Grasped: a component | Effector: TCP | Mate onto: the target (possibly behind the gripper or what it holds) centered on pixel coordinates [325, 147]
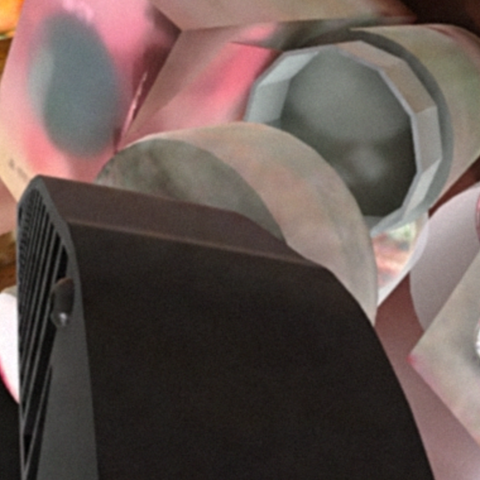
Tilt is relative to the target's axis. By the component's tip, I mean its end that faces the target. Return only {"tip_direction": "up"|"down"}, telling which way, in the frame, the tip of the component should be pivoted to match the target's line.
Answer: {"tip_direction": "up"}
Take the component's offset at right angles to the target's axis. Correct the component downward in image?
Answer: No
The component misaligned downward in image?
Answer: Yes
